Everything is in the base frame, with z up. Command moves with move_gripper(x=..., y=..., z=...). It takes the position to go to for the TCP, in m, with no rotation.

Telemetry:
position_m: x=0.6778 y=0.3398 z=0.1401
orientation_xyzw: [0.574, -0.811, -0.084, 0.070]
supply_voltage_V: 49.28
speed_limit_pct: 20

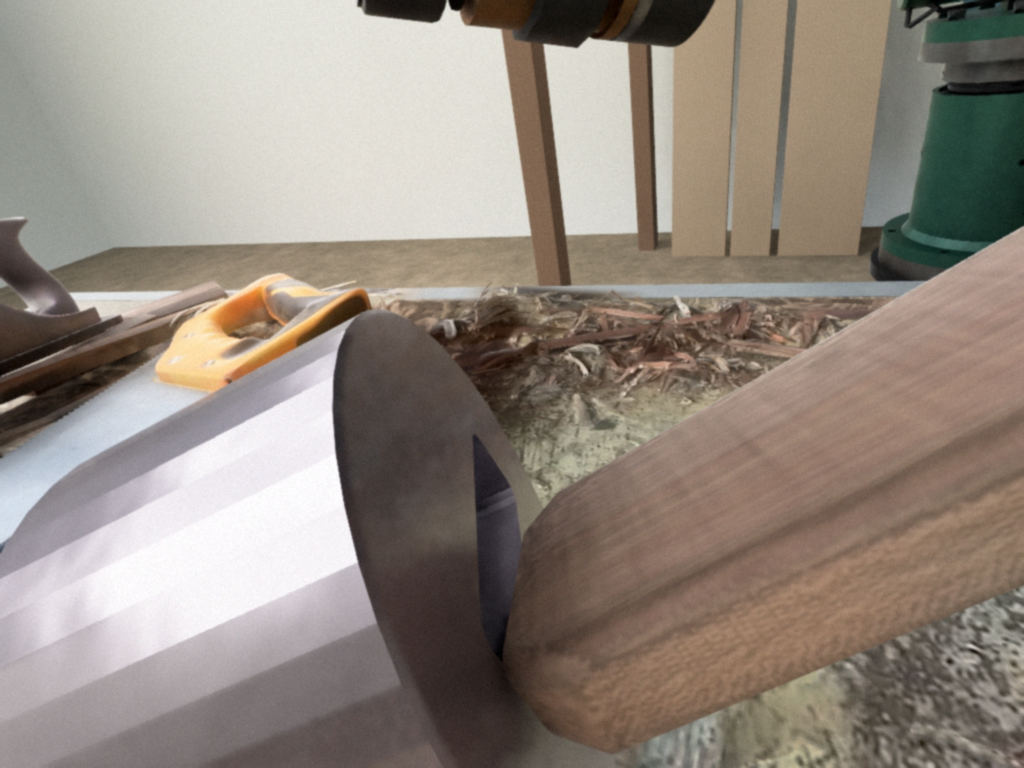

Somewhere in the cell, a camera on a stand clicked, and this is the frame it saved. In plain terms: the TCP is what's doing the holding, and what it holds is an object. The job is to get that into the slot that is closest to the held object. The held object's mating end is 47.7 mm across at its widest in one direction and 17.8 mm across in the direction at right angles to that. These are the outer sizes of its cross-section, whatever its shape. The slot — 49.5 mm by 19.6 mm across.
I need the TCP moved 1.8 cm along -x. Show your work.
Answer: Now at x=0.6778 y=0.3398 z=0.1401
Move by x=-0.0180 y=0.0000 z=0.0000
x: 0.6778 - 0.0180 = 0.6598
y: 0.3398 + 0.0000 = 0.3398
z: 0.1401 + 0.0000 = 0.1401
Final answer: move_gripper(x=0.6598, y=0.3398, z=0.1401)
